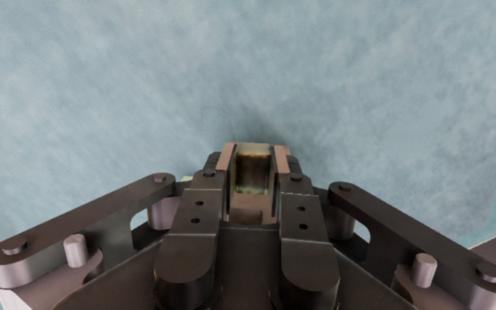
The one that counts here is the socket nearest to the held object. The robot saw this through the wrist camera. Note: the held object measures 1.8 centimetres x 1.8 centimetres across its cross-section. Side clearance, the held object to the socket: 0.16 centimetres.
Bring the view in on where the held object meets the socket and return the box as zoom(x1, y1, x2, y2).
zoom(190, 90, 340, 240)
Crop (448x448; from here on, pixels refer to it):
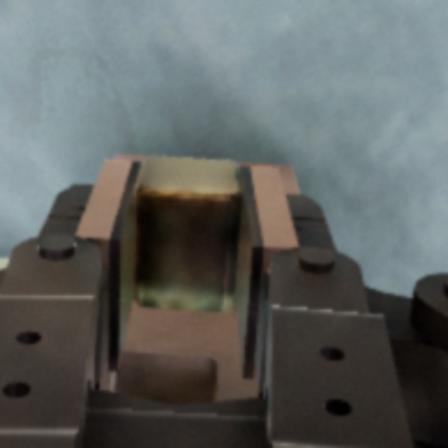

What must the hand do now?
Move the held object 0.0027 m left and 0.0025 m away from the camera. Then push it straight in.

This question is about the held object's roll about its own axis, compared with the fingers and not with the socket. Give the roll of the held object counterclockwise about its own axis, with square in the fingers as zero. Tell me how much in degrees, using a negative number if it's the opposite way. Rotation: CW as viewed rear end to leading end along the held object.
-1
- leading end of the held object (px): [184, 288]
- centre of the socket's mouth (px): [164, 382]
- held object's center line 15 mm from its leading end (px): [188, 214]
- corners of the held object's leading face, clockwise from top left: [140, 263], [232, 269], [233, 315], [132, 309]
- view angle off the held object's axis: 62°
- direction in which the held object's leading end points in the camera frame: [-0.04, 0.92, 0.38]
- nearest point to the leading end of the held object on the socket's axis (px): [171, 281]
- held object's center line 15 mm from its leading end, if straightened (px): [190, 214]
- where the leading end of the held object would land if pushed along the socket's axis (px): [177, 390]
